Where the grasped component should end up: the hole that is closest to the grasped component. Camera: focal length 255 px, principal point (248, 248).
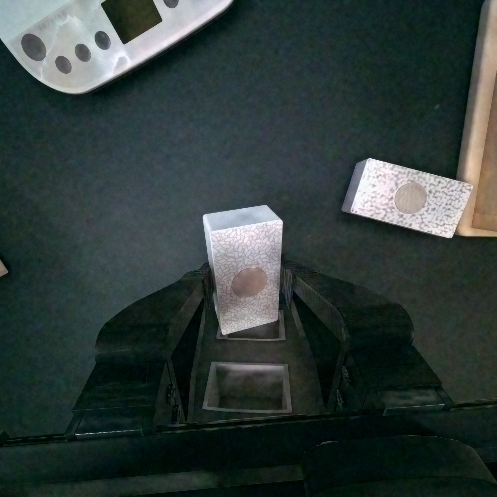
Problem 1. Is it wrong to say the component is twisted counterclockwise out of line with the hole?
No

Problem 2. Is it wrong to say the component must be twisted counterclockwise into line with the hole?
Yes

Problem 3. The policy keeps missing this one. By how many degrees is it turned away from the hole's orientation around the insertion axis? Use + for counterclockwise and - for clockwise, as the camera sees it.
21°

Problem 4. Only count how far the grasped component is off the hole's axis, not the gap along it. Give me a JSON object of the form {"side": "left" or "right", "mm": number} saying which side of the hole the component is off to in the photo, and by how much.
{"side": "left", "mm": 3.3}

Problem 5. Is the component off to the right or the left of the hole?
It's off to the left.

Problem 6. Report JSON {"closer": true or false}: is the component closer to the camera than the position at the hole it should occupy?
{"closer": false}

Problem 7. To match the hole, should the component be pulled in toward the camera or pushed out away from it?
Pulled in

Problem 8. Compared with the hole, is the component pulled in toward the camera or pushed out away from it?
Pushed out
